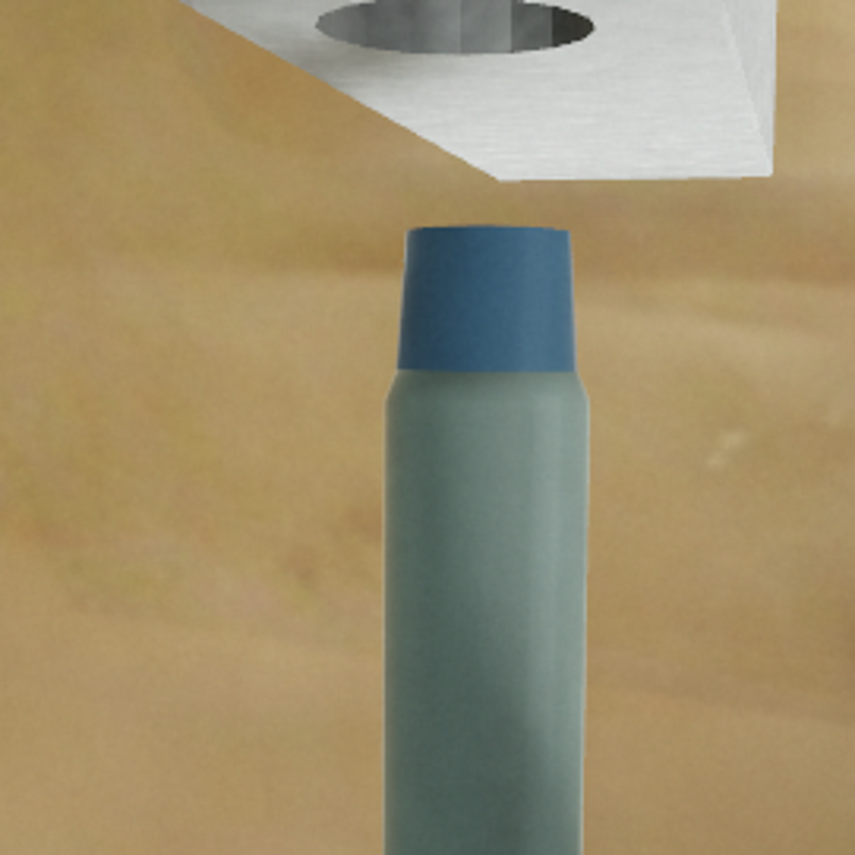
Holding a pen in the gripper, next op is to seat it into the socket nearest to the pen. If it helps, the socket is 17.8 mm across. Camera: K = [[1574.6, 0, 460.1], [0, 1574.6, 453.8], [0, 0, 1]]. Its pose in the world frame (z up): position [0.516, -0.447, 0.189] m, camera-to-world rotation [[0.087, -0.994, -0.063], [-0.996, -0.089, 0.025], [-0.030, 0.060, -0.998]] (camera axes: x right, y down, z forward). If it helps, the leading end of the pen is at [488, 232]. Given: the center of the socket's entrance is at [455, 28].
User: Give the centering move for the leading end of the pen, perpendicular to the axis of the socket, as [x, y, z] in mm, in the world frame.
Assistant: [-0.2, 2.3, 0.6]
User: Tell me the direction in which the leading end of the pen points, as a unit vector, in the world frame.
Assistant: [1.00, 0.08, 0.00]
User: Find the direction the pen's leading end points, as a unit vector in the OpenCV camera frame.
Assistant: [0.01, -1.00, -0.07]
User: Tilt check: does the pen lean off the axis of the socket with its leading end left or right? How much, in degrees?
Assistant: 0°
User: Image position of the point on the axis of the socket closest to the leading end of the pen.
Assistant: [453, 231]
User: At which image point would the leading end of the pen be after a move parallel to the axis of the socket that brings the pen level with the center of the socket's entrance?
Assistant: [490, 30]
